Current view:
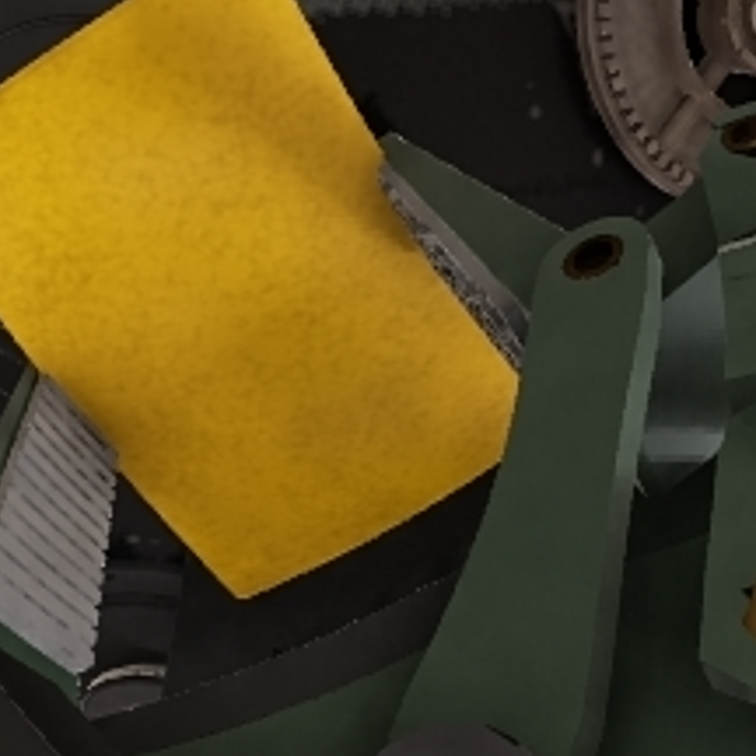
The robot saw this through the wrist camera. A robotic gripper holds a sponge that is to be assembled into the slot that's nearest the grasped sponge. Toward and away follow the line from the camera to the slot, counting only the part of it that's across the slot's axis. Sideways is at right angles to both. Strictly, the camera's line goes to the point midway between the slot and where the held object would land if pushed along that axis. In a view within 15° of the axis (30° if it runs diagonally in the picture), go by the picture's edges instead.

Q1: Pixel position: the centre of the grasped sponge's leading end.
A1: x=388, y=502

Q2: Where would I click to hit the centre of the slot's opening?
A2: x=420, y=604

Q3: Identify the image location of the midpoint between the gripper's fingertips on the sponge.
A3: x=233, y=283

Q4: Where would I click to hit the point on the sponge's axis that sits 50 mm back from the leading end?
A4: x=262, y=342

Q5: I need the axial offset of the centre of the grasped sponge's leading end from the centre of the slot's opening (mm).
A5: 24.8 mm

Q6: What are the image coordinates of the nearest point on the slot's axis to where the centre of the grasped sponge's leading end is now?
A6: x=362, y=541

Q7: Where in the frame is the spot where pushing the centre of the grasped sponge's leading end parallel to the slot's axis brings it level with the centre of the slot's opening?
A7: x=442, y=565

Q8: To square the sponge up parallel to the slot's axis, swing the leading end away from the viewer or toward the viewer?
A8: toward

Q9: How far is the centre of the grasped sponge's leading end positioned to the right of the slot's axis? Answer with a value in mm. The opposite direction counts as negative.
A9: 10.0

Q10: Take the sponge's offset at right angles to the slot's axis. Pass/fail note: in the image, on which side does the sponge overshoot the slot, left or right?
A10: Right

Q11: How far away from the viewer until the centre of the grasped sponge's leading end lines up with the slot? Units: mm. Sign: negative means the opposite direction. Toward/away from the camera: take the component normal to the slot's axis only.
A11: -6.7

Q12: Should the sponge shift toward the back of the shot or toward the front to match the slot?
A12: Toward the front
